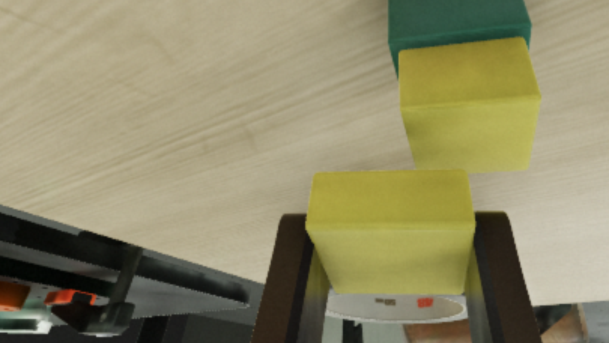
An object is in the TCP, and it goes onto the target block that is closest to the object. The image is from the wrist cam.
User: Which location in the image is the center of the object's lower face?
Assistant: [393, 210]

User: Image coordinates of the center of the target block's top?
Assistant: [470, 144]

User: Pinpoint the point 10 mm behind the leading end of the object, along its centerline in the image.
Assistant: [394, 260]

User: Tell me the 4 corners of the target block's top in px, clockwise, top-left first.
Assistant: [398, 110], [544, 97], [530, 171], [417, 178]

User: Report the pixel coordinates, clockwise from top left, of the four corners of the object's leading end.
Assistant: [312, 169], [467, 165], [458, 242], [338, 243]

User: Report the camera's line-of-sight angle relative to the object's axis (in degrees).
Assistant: 64 degrees

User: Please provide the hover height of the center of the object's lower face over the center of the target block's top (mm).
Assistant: 14.7 mm

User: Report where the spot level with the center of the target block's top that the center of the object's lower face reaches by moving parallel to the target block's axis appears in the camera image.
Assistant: [393, 146]

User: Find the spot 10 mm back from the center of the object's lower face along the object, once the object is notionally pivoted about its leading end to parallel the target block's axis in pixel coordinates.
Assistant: [394, 262]

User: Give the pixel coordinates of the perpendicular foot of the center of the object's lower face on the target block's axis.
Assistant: [480, 209]

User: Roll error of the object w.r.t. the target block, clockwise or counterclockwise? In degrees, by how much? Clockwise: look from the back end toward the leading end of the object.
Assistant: clockwise, 6 degrees

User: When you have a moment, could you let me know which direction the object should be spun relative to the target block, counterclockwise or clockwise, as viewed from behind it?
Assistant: Counterclockwise

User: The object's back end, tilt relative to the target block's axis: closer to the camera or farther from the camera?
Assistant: closer

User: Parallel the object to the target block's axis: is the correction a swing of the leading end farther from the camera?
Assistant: no

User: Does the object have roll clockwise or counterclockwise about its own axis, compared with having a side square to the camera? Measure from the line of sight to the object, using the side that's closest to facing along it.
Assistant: counterclockwise
